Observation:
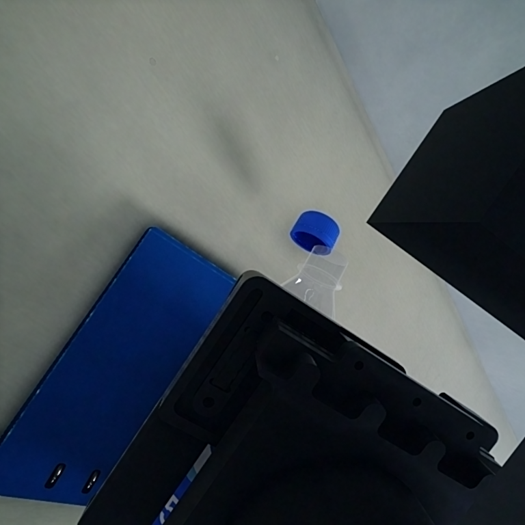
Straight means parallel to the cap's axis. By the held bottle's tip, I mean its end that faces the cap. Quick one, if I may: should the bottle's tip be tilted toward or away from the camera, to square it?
Away
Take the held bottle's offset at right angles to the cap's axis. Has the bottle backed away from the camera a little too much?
No
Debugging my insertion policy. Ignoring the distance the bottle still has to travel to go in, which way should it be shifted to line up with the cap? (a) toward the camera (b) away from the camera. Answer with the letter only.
b
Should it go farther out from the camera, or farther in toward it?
Farther out from the camera, 4 mm.
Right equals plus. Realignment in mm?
-16 mm
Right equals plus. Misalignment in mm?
16 mm
